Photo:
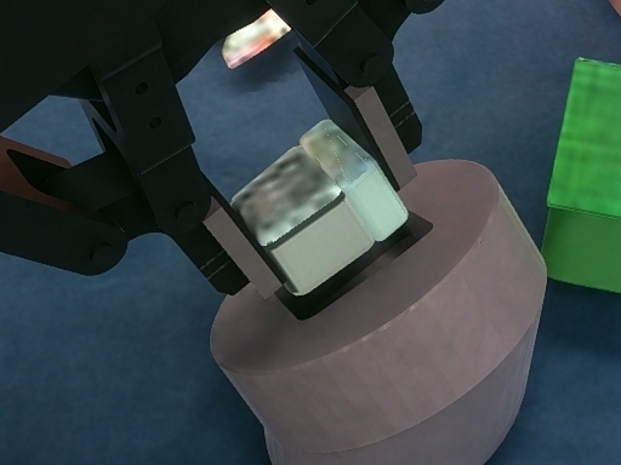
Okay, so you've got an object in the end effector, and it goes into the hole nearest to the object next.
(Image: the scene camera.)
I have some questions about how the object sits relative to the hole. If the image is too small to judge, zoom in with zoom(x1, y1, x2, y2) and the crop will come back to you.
zoom(190, 120, 520, 450)
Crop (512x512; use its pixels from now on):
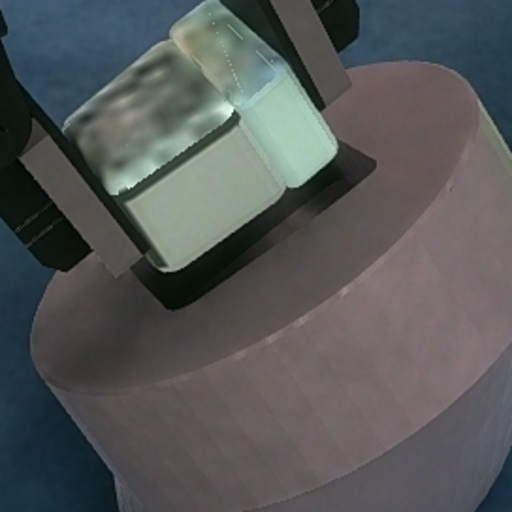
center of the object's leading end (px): x=224, y=181
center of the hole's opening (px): x=246, y=216
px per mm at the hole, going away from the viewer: 2.7
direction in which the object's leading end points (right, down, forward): [0.45, 0.62, 0.64]
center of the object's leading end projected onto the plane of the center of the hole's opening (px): x=247, y=215
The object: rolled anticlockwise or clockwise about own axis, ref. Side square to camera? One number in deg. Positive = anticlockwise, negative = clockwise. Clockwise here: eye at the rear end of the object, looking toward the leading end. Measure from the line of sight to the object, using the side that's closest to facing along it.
5
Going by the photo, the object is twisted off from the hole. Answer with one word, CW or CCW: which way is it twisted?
CW
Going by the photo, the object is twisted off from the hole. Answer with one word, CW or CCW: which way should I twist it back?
CCW
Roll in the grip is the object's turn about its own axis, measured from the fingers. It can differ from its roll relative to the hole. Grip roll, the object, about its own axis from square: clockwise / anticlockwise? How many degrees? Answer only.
1 degree clockwise
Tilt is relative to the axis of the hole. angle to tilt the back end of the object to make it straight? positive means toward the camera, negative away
-18°
